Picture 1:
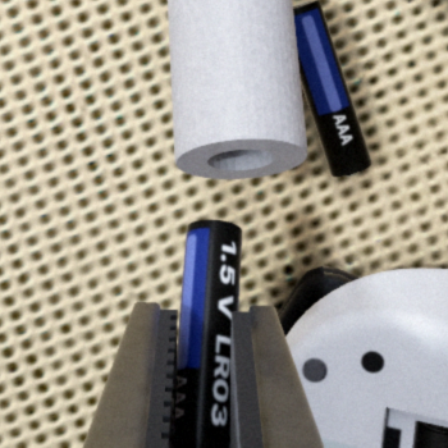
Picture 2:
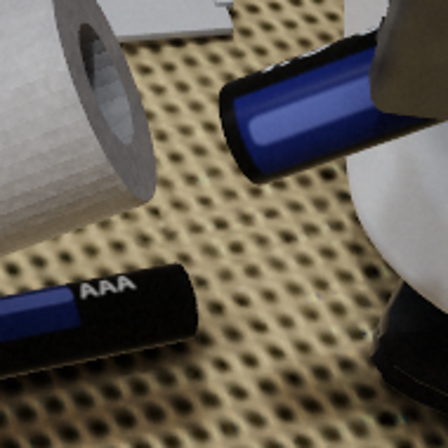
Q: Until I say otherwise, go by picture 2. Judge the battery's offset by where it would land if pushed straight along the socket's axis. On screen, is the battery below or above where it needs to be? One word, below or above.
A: below
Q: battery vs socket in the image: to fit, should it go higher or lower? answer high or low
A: high
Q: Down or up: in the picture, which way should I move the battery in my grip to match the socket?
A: up
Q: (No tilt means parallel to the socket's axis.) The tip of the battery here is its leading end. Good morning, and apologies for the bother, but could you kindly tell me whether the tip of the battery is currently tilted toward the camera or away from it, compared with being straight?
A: Away
